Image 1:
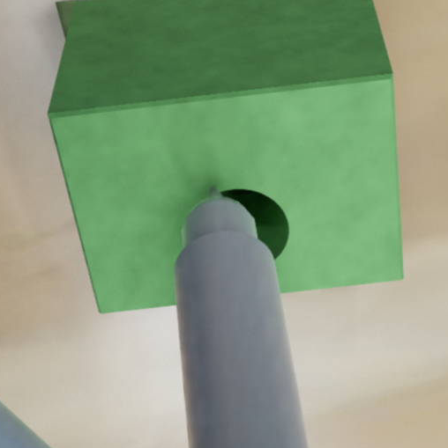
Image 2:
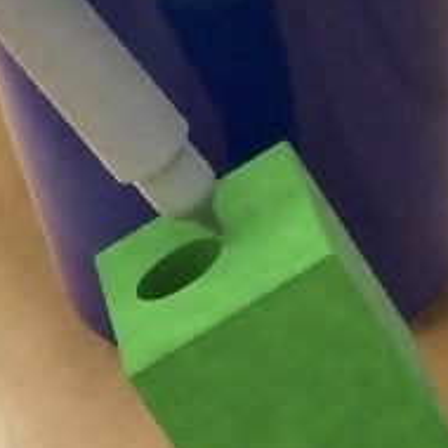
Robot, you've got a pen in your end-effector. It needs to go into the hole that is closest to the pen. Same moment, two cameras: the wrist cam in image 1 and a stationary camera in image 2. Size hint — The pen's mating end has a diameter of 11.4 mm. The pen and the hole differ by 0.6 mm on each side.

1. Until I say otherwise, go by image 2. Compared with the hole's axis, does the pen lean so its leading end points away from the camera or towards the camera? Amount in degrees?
4° away
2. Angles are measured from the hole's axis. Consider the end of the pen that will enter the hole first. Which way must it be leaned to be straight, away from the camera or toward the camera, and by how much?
Toward the camera, 4°
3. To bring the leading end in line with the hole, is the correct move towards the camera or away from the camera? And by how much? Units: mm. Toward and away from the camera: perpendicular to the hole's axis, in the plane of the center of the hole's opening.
2 mm towards
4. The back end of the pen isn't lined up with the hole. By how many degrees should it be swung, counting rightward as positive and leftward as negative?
+6°
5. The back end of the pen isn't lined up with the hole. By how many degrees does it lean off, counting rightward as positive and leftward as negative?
-6°
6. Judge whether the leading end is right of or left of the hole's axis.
right
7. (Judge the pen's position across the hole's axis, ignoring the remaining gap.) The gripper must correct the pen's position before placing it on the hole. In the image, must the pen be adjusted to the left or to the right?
To the left
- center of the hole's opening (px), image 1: (238,231)
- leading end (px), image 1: (213,189)
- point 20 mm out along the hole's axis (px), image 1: (241,332)
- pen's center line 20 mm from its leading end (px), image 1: (228,299)
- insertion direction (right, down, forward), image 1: [-0.05, -0.59, 0.80]
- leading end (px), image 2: (221,234)
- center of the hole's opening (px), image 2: (179,269)
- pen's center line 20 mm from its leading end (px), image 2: (129,122)
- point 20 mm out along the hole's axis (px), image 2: (97,145)
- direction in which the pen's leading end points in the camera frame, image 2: [0.56, 0.72, 0.40]
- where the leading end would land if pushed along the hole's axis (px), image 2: (222,235)
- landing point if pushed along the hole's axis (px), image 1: (213,189)
